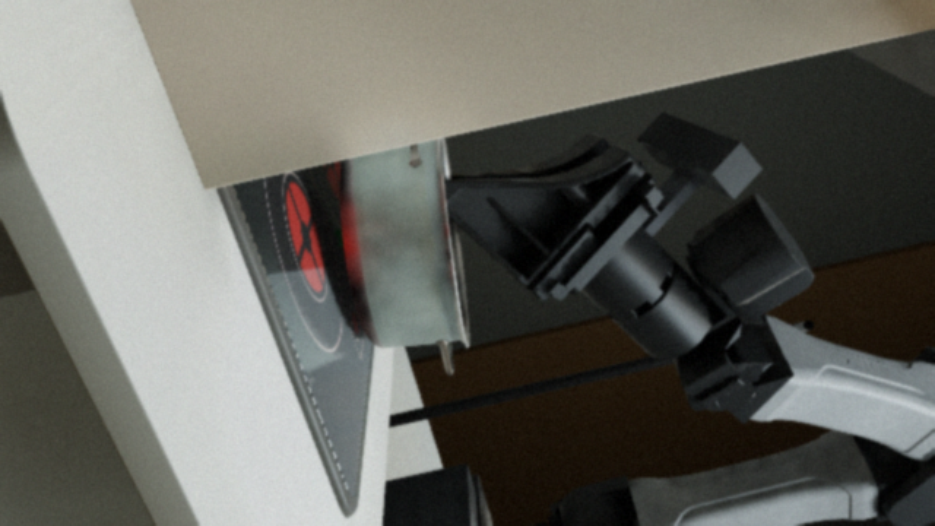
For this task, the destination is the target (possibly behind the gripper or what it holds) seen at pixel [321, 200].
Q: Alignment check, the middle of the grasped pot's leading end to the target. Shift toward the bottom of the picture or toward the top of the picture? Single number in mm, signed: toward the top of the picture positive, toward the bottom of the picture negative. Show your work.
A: Leading end at x=357, y=246, target at x=321, y=200
Gap along the axis ≈ 9.0 mm
Pushed straight on, it lands at x=340, y=250
Its miss has a component of 53.0 px toward the bottom of the picture
Scale that way ≈ 1.91 px/mm
Offset = 53.0 / 1.91 = 27.7 mm
Answer: 27.7
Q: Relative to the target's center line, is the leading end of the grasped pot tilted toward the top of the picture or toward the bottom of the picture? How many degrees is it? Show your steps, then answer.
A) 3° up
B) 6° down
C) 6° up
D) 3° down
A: Leading end at x=357, y=246
50 mm back along its center line: x=450, y=234
If it were straight, that would be at x=447, y=224
The difference has a component of 10.5 px toward the bottom of the picture
At about 1.89 px/mm, that's 10.5 / 1.89 = 5.6 mm
Its back end leans asin(5.6 / 50) = 6° that way, so its leading end points toward the top of the picture
Answer: C
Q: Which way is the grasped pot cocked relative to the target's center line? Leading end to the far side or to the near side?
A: near side
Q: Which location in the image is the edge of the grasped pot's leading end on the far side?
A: x=368, y=240
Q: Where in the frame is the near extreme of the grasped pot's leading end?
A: x=342, y=253
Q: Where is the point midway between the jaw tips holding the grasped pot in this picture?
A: x=430, y=185
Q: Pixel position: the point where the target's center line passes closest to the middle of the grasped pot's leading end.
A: x=338, y=196
